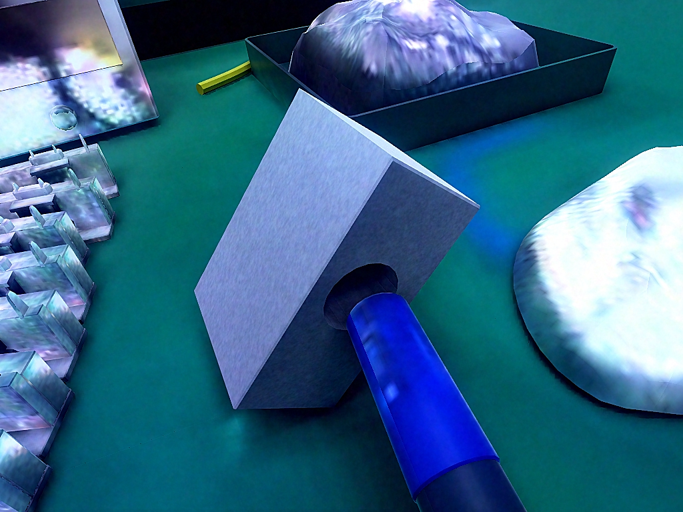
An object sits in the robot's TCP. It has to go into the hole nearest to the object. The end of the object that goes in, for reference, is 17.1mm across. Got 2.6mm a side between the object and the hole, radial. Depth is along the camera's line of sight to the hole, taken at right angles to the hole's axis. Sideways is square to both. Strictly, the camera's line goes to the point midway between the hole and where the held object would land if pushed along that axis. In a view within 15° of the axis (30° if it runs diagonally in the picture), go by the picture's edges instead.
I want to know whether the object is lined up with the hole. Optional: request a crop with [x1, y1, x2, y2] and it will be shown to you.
[190, 132, 570, 512]
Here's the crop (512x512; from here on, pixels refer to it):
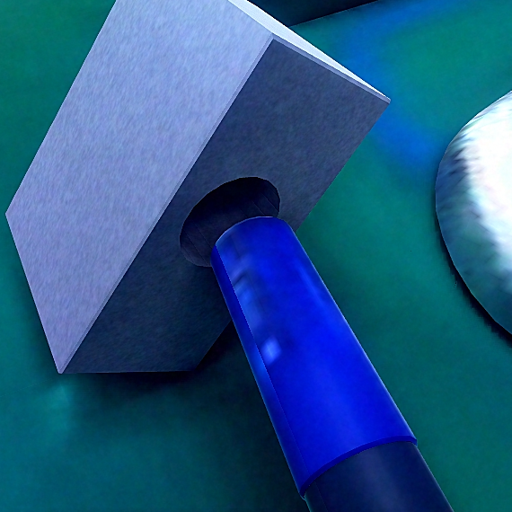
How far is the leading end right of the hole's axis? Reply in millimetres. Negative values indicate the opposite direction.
0
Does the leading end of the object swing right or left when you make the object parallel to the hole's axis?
Left
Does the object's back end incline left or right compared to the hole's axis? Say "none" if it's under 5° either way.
Left
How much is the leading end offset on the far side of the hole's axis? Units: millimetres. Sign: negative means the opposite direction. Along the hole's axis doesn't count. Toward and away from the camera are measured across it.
0
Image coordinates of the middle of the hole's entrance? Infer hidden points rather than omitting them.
[231, 223]
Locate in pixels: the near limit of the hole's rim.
[207, 193]
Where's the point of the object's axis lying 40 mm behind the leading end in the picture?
[351, 454]
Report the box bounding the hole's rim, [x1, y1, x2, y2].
[180, 177, 279, 266]
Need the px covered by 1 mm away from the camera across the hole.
3.2
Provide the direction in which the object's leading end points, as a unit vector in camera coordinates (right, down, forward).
[-0.29, -0.63, 0.72]
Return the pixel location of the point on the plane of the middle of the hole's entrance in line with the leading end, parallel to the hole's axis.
[233, 222]
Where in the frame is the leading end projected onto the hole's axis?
[248, 245]
